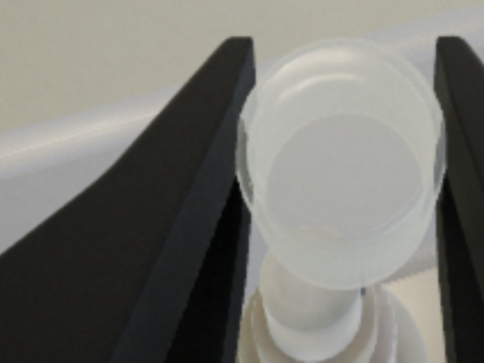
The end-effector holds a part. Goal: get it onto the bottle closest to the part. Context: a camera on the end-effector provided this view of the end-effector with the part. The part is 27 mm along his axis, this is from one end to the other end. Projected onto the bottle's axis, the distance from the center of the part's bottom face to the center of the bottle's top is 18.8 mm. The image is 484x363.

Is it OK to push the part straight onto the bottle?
Not yet. Tilt the part's top 13° away from the camera, pivoting on its lower end. Shift the part 5.3 mm left. Then slide it straight on.
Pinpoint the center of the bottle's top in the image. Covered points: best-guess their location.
(309, 273)
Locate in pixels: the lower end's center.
(345, 193)
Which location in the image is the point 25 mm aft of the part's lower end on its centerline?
(341, 142)
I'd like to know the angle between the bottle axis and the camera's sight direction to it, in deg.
21°
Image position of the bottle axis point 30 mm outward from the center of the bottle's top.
(296, 170)
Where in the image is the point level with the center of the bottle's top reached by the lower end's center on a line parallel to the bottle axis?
(348, 254)
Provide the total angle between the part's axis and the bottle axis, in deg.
13°
